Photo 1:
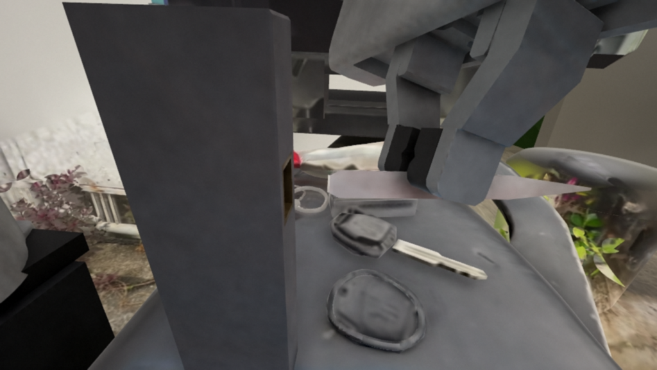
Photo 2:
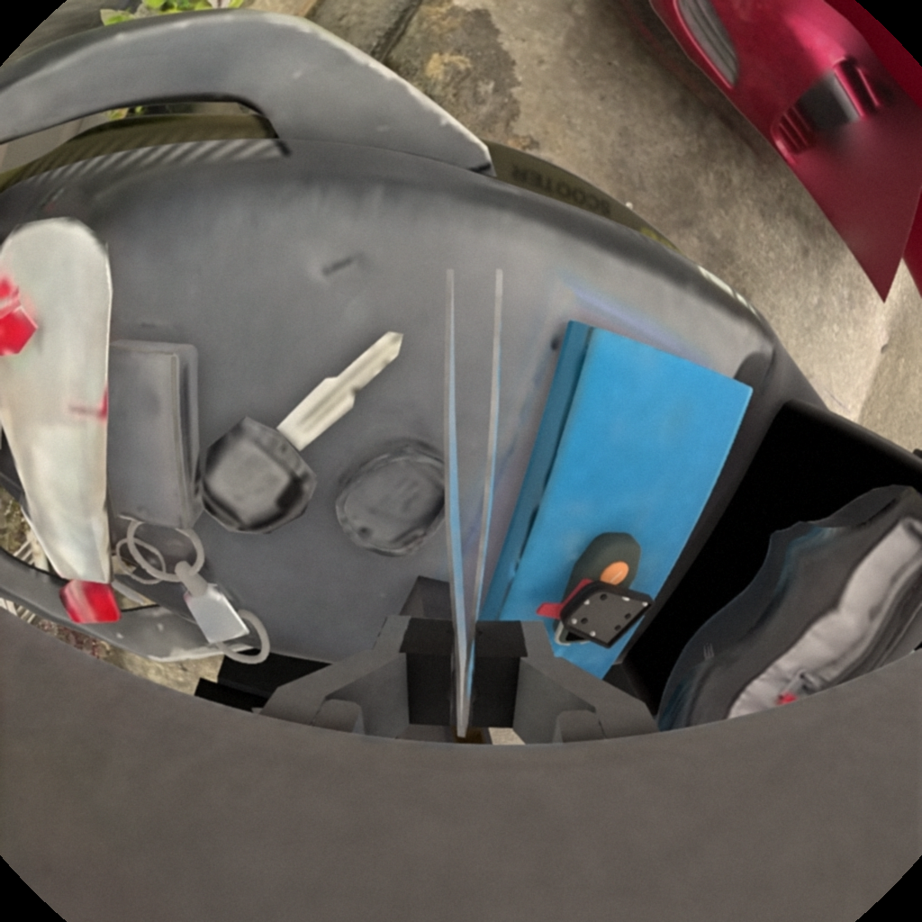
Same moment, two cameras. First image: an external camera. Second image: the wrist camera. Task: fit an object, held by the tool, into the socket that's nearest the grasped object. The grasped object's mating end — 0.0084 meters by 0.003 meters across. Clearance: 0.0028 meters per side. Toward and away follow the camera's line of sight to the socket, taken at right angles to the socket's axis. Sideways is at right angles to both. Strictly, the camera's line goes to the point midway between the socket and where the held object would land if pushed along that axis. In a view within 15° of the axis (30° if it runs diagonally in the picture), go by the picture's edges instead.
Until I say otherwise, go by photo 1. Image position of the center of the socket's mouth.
(288, 188)

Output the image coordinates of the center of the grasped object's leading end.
(328, 183)

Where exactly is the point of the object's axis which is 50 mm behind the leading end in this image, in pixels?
(466, 186)

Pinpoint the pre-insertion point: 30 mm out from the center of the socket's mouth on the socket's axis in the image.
(403, 197)

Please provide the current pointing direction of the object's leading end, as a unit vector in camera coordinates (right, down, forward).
[-0.95, -0.01, -0.32]

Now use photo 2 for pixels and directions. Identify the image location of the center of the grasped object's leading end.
(463, 729)

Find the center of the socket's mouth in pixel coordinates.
(472, 750)

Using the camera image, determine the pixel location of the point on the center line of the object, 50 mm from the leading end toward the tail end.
(467, 583)

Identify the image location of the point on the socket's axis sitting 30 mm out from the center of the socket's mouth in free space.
(523, 695)

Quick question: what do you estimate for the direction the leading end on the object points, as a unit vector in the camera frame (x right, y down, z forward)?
[-0.01, 0.95, 0.31]

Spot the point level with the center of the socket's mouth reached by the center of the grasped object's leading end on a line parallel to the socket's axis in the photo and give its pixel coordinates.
(448, 745)

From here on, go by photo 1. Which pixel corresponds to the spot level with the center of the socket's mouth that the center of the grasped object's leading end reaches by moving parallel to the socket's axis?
(293, 181)

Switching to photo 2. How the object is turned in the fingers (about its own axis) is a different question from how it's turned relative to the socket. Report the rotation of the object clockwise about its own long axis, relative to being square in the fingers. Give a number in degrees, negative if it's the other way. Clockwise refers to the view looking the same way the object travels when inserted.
+7

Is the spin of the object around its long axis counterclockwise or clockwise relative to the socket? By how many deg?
Clockwise, 21 degrees

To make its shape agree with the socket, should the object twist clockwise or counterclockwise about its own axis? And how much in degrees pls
Counterclockwise, 21 degrees

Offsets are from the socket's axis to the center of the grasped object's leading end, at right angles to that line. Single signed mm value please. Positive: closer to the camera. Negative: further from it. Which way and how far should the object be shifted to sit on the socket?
-4.3

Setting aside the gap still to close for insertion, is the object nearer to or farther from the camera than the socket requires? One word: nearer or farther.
nearer

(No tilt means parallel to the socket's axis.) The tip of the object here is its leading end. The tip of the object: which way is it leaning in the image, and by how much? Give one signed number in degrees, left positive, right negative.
-20°

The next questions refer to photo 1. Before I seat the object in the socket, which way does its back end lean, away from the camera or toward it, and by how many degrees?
Away from the camera, by 23 degrees.

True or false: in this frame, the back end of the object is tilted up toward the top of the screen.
True

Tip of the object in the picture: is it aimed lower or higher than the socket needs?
lower
